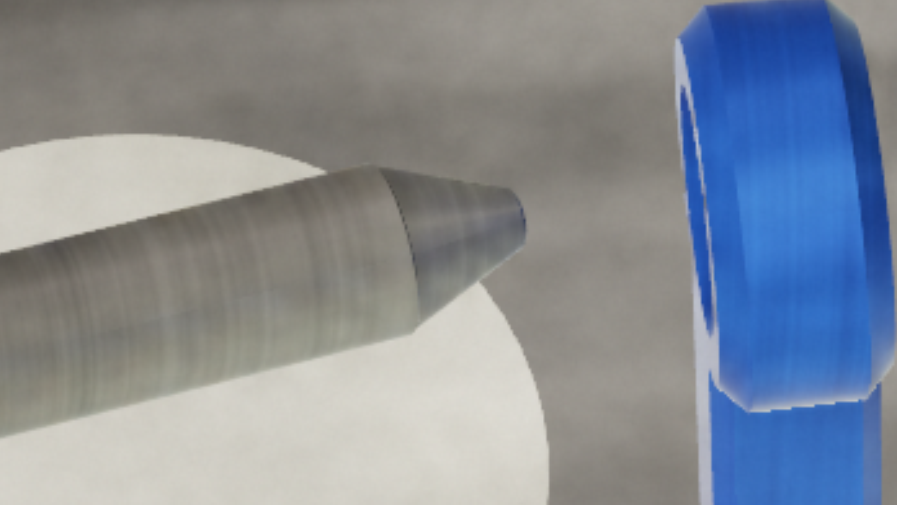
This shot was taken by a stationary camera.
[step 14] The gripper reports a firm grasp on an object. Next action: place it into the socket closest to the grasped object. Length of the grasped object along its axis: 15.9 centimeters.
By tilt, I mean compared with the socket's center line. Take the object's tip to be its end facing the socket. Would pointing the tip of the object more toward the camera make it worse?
No
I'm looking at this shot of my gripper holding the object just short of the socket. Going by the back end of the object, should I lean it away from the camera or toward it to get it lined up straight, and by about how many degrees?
Away from the camera, 12°
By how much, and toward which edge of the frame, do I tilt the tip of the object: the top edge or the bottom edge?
7° toward the bottom edge
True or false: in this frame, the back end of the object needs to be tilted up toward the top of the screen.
True
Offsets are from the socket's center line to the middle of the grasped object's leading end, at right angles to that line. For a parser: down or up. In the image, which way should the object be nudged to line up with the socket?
down
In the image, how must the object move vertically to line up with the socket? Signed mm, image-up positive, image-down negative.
-1.1 mm
